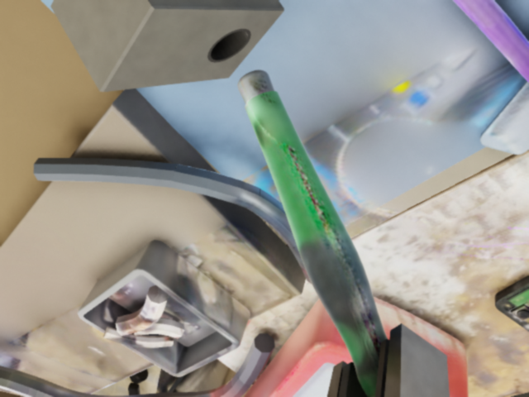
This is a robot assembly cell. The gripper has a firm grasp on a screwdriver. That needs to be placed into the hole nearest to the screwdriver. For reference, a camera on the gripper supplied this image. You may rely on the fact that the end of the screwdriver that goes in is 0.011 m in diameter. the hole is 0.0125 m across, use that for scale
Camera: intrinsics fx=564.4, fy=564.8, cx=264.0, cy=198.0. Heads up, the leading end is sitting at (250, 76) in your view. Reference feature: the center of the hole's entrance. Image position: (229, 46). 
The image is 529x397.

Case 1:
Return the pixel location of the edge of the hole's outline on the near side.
(224, 37)
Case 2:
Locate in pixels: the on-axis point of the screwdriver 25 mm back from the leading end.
(284, 153)
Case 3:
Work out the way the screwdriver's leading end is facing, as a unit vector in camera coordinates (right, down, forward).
[-0.39, -0.90, 0.18]
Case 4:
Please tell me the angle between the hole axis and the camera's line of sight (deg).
64.7
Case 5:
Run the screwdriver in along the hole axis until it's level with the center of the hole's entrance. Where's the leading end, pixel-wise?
(231, 45)
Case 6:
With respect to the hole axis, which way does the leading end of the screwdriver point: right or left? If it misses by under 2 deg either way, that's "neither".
right
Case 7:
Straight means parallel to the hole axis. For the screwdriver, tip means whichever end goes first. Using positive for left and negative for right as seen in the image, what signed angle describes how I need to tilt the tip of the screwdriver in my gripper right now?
8.5°
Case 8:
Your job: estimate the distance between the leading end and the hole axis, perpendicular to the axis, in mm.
0.5
